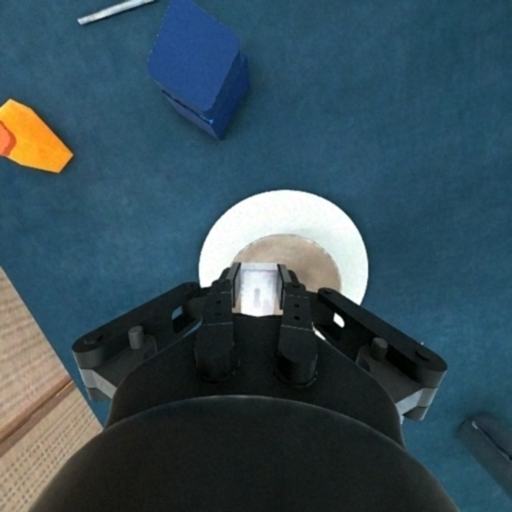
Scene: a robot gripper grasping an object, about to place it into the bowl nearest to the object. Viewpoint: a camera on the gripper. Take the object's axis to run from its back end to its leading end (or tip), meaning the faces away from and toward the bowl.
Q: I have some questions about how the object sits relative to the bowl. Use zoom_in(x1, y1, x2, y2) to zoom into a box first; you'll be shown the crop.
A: zoom_in(160, 150, 410, 400)
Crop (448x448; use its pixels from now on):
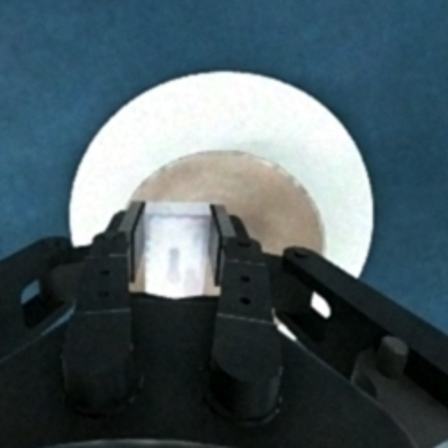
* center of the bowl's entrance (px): (218, 256)
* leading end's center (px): (175, 248)
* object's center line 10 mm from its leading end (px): (175, 261)
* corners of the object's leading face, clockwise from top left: (146, 200), (209, 202), (201, 290), (147, 287)
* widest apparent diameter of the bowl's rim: 204 px
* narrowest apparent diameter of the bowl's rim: 186 px
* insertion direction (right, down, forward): [0.04, -0.23, 0.97]
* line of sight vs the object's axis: 38 degrees
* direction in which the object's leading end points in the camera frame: [0.04, -0.46, 0.89]
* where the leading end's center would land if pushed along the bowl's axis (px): (176, 240)
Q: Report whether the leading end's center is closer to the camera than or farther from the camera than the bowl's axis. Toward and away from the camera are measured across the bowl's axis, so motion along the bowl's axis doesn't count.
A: closer
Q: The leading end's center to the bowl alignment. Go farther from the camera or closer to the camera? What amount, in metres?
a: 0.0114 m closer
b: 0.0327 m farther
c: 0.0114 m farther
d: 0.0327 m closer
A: c
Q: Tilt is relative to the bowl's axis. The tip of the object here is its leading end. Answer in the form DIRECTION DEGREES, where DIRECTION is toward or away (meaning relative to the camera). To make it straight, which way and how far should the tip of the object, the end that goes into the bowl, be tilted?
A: away 14
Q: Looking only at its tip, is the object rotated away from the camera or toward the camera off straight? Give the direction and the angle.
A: Toward the camera, 14°
